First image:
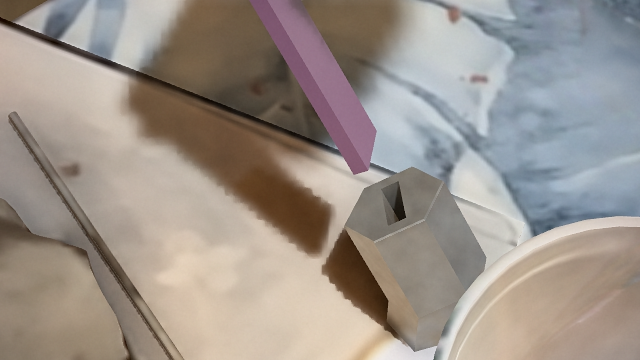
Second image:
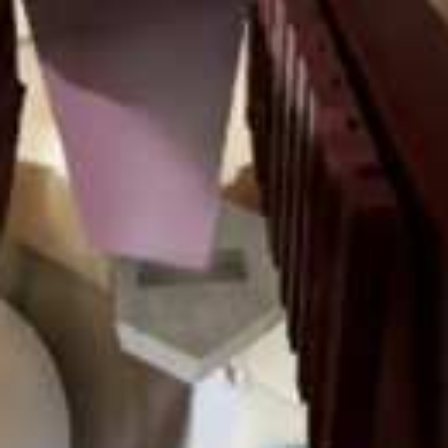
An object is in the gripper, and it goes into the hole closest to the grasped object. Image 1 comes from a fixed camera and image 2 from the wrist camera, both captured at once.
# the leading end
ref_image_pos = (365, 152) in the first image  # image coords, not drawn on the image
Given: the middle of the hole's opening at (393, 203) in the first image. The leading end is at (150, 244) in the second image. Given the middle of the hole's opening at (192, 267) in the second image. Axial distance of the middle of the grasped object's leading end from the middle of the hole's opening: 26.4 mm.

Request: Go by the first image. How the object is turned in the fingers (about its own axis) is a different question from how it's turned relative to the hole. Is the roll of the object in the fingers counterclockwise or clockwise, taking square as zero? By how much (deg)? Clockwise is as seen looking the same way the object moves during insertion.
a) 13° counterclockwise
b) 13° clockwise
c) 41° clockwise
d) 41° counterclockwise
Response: b
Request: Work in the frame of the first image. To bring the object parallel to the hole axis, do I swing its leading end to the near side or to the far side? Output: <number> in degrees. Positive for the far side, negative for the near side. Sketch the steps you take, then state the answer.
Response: If it were straight, the object would be seen about 58° from end-on
It's seen about 59° from end-on
Its rear end leans 59 - 58 = 1° to the far side, so its leading end points to the near side
Final answer: 1
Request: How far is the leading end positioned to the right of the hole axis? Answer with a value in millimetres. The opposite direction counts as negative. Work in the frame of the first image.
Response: 0.4
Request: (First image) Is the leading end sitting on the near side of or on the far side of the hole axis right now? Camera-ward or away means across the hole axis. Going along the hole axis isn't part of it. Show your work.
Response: The first image: leading end at (365, 152), hole at (393, 203)
The second image: leading end at (150, 244), hole at (192, 267)
Let g be the gap along the axis, d the offset away from the first image's camera, and s the offset to the right in the first image
s ≈ 0.4 mm
In the first image it looks 17.7 mm out along the axis: 0.84 g + 0.55 d = 17.7
In the second image it looks -7.4 mm across the axis (right is positive): 0.94 d + 0.35 s = -7.4
Solving: g = 26.3 mm, d = -8.0 mm
Final answer: Near side
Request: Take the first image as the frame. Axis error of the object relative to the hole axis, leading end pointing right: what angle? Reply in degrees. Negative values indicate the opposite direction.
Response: 0
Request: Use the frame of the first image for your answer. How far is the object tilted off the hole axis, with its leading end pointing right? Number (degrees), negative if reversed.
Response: 0
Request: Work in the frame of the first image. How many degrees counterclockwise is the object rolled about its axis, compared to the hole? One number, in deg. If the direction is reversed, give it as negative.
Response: -15
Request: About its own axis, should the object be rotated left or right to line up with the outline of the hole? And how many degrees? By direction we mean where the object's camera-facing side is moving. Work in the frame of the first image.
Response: Right, 15°
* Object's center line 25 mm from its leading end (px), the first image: (329, 91)
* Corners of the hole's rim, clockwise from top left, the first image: (380, 189), (398, 180), (406, 217), (387, 226)
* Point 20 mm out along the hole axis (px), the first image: (366, 156)
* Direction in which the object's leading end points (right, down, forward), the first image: [0.44, 0.73, 0.52]
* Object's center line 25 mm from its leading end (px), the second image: (147, 197)
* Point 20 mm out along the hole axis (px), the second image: (195, 240)
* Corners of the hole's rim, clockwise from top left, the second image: (137, 255), (245, 247), (248, 280), (138, 288)
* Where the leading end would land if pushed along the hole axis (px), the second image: (152, 280)
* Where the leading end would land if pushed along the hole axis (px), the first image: (401, 214)
